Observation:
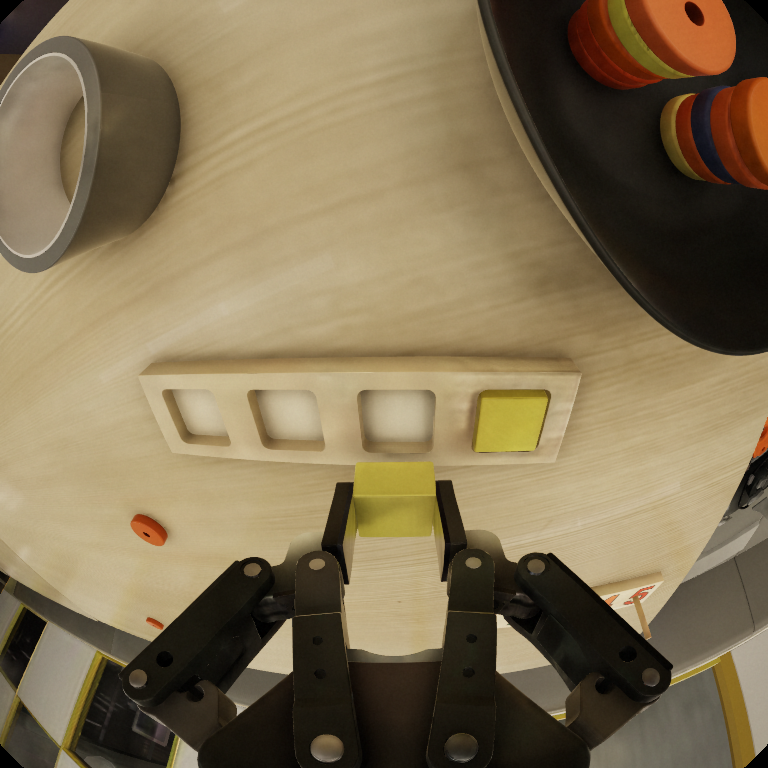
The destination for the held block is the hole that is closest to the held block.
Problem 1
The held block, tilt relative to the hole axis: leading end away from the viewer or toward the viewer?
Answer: toward

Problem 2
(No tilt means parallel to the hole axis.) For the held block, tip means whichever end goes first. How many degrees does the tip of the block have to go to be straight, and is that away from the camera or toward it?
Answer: 3°, away from the camera

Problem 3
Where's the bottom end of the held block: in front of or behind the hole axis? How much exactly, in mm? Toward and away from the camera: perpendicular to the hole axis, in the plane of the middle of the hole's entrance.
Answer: behind, 14 mm

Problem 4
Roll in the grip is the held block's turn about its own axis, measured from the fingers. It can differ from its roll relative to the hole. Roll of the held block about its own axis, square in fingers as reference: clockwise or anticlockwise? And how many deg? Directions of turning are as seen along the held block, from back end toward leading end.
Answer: clockwise, 1°

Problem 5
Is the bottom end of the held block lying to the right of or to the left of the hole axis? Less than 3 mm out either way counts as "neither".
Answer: neither

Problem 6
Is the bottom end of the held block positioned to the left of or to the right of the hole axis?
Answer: right

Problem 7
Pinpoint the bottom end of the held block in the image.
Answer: [394, 484]

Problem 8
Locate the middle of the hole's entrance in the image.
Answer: [396, 423]

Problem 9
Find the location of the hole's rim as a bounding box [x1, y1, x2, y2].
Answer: [355, 389, 436, 453]

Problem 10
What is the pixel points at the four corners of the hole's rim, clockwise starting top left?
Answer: [355, 389], [436, 389], [433, 453], [363, 453]

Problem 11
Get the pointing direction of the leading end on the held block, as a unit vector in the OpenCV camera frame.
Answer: [0.01, -0.59, 0.81]

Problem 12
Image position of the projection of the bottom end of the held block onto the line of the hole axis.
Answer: [394, 460]

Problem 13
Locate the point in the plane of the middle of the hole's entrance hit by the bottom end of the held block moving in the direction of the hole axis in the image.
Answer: [397, 447]

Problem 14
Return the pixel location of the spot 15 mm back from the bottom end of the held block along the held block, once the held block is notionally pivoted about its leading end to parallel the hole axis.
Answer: [392, 512]

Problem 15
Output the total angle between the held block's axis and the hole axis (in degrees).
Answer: 5°

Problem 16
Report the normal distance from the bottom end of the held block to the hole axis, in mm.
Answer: 14 mm
